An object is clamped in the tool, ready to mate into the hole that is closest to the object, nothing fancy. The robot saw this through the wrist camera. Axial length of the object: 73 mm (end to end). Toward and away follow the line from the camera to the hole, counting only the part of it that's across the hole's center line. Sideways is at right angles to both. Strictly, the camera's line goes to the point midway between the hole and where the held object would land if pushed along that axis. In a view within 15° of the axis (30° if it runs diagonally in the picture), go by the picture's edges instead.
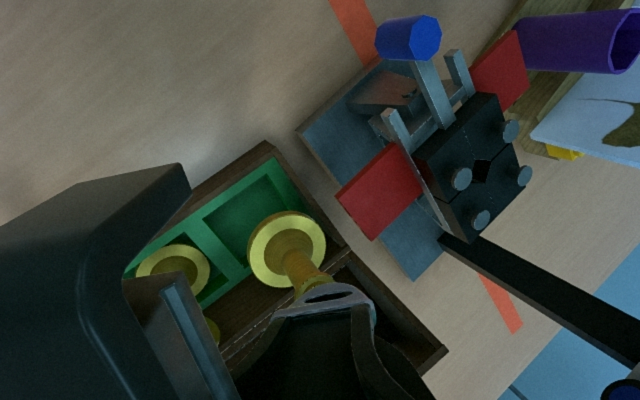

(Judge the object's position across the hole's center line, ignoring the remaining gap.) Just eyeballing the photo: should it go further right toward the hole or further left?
It should go further left.

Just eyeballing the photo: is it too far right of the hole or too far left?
It's too far right.

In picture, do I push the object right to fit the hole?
No

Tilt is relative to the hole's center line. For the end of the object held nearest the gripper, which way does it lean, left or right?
left

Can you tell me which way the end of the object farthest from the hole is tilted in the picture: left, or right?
Left

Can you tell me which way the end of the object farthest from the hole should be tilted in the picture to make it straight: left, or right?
Right

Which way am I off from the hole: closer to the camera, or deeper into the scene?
Deeper into the scene.

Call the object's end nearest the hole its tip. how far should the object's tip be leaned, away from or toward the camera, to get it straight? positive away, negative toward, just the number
-6°
